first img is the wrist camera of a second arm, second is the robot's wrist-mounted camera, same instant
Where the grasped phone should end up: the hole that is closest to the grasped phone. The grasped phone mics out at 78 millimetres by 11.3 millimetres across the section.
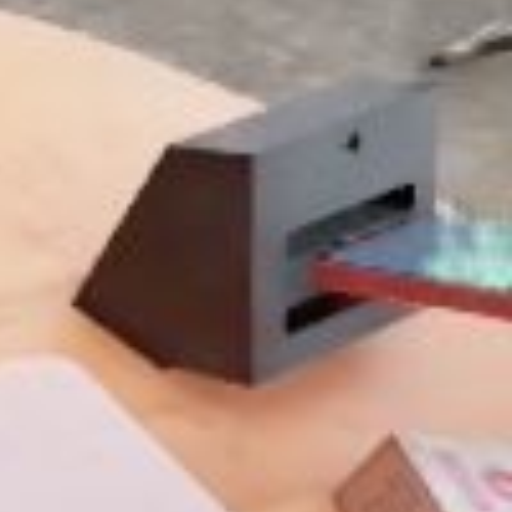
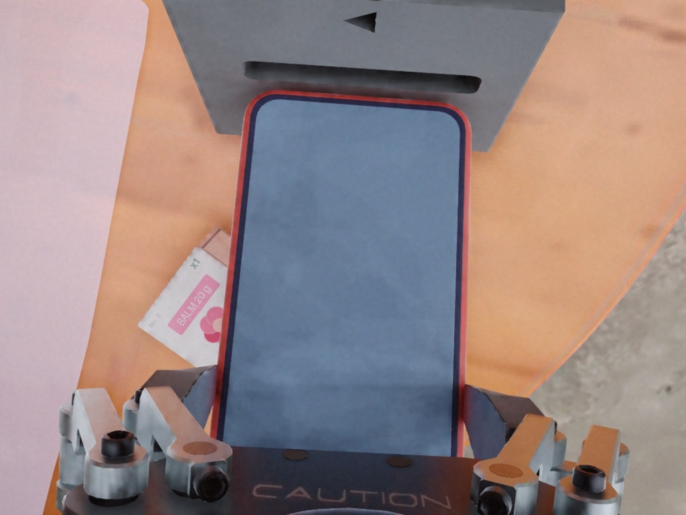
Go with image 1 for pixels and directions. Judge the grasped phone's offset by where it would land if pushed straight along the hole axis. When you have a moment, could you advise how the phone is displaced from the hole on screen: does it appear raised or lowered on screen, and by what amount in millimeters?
Lowered, 10 mm
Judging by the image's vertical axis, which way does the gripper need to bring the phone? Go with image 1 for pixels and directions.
Up
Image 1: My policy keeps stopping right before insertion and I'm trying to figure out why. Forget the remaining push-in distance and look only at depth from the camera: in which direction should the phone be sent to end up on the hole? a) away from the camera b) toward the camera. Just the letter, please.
b
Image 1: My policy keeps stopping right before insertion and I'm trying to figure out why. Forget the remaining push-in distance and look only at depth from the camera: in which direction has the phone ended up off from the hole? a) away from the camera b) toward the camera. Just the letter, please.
a
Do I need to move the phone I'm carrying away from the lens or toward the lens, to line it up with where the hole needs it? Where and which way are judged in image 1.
I need to move it toward the lens.
